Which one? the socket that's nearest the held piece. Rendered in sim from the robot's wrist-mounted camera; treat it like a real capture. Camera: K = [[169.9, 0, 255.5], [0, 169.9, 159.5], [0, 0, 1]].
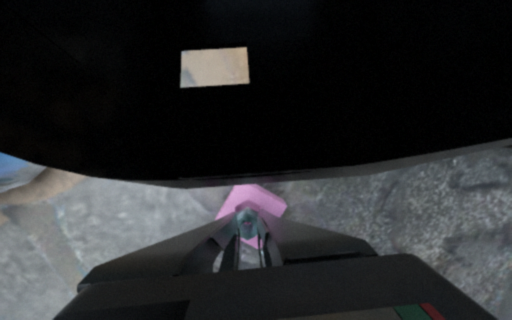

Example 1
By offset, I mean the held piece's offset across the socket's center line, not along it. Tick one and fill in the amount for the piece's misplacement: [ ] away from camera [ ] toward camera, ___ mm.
Toward camera, 3.2 mm
